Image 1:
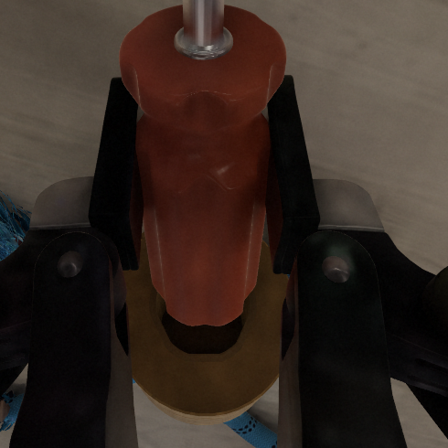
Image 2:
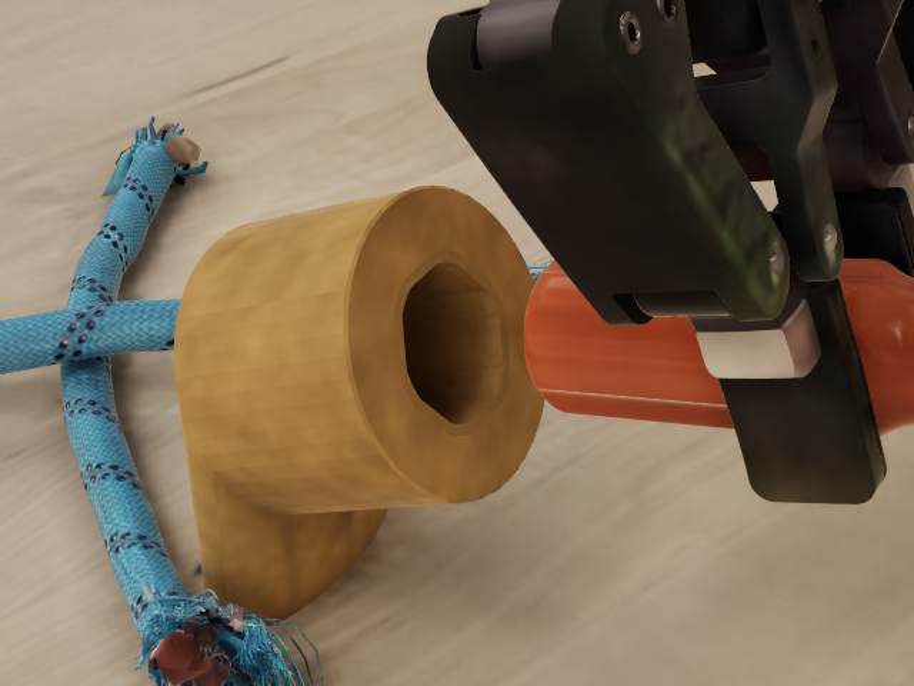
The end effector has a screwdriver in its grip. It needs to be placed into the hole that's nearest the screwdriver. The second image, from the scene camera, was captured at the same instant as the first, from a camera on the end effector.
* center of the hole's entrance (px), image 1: [202, 302]
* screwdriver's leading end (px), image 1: [203, 280]
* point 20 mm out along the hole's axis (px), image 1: [203, 284]
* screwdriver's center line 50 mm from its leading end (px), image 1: [203, 169]
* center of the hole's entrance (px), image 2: [454, 342]
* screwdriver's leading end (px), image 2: [554, 330]
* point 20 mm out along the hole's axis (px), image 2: [538, 331]
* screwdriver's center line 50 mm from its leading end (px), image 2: [815, 346]
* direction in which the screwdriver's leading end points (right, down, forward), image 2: [-0.84, -0.06, 0.54]
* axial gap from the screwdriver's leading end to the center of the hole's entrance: 24 mm
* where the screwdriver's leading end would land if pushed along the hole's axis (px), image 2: [454, 343]
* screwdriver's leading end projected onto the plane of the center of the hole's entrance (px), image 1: [203, 302]
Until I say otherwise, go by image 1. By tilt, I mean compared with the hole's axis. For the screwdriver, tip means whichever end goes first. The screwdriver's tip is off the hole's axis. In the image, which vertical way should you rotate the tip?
Up
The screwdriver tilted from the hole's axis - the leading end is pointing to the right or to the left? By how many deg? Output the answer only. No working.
0 degrees
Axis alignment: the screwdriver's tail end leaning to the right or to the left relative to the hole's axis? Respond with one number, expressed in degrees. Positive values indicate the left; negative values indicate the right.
0
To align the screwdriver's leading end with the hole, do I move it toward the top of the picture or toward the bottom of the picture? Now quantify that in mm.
0 mm
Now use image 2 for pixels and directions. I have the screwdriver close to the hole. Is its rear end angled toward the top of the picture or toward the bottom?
Bottom
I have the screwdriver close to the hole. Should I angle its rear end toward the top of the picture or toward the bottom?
Top
